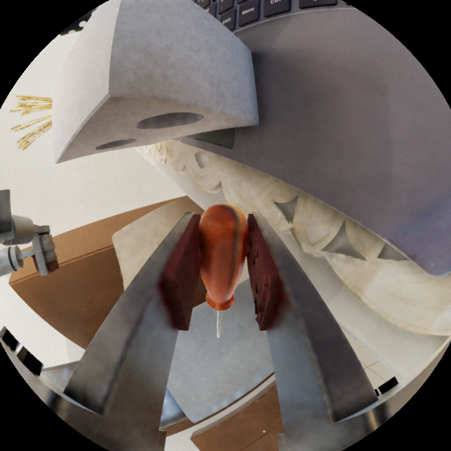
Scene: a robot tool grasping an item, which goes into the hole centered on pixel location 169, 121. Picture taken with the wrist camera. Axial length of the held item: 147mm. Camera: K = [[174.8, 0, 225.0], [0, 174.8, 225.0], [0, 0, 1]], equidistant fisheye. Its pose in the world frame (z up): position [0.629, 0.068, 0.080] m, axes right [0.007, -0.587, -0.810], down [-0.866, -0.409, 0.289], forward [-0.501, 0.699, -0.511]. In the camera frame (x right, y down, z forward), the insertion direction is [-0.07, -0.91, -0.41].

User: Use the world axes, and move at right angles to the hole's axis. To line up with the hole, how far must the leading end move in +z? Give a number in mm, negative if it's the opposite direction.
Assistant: +11.2

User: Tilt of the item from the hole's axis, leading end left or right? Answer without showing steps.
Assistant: right

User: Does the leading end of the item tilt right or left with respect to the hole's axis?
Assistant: right

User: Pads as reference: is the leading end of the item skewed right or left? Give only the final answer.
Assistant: right

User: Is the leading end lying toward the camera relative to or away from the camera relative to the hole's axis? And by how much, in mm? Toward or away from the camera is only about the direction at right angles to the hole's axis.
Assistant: 6.3 mm toward

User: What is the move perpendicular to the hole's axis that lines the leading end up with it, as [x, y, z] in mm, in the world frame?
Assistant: [-1.6, 12.5, 11.2]

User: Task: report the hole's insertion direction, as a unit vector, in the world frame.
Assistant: [0.99, 0.13, 0.00]

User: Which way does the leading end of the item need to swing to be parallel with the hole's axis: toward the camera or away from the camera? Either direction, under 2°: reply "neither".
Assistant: away

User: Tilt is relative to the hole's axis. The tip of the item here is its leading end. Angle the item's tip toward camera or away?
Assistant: away
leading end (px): (224, 208)
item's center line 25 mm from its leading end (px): (222, 258)
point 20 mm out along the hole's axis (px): (175, 176)
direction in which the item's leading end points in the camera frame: [0.05, -0.79, -0.61]
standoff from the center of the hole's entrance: 32.1 mm
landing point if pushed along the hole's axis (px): (217, 112)
